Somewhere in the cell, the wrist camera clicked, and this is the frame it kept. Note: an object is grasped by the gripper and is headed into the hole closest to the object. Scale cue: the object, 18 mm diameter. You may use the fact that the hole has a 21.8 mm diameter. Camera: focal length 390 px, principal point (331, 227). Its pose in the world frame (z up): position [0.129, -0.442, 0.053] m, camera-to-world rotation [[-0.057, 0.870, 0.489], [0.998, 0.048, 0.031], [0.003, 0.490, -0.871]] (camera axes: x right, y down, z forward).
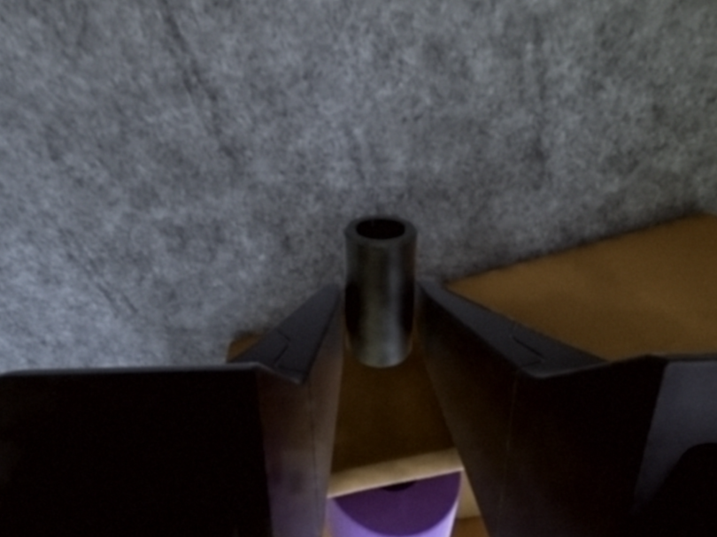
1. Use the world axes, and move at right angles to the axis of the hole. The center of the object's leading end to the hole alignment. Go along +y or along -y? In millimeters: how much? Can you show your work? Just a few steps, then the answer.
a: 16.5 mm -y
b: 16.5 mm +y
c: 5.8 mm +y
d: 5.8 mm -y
Move right ≈ 5.6 mm, along [-0.09, 0.98, 0.17]
Move to the far side ≈ 2.1 mm, along [-0.02, 0.17, -0.98]
y: 5.6 × 0.98 + 2.1 × 0.17 = 5.8 mm
So: c
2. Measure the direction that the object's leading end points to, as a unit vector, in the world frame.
[0.99, 0.09, 0.09]
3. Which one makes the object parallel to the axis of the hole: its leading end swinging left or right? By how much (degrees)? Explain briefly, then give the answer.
Leading end at (378, 345)
30 mm back along its center line: (380, 249)
If it were straight, that would be at (382, 255)
The difference has a component of 2.8 px left
At about 4.11 px/mm, that's 2.8 / 4.11 = 0.7 mm
Its back end leans asin(0.7 / 30) = 1° that way, so its leading end points right
So: 1° left
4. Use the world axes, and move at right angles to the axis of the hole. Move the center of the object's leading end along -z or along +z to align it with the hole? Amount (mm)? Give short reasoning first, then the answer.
Move right ≈ 5.6 mm, along [-0.09, 0.98, 0.17]
Move to the far side ≈ 2.1 mm, along [-0.02, 0.17, -0.98]
z: 5.6 × 0.17 + 2.1 × -0.98 = -1.1 mm
So: 1.1 mm -z
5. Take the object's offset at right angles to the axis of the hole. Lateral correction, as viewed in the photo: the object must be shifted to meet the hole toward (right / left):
Right
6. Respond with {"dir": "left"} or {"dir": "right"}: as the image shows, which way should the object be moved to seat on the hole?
{"dir": "right"}
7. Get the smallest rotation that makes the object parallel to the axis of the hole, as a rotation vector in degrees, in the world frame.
[0, 5, 0]
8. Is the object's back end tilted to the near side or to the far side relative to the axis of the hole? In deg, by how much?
5° to the far side
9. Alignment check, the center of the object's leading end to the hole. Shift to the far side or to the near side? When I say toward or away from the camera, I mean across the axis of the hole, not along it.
far side
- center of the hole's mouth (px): (390, 457)
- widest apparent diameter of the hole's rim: 66 px
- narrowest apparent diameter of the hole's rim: 59 px
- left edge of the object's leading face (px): (346, 342)
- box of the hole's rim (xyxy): [359, 428, 421, 490]
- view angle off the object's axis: 49°
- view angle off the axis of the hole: 30°
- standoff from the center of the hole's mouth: 56.3 mm
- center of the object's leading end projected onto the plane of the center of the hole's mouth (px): (373, 461)
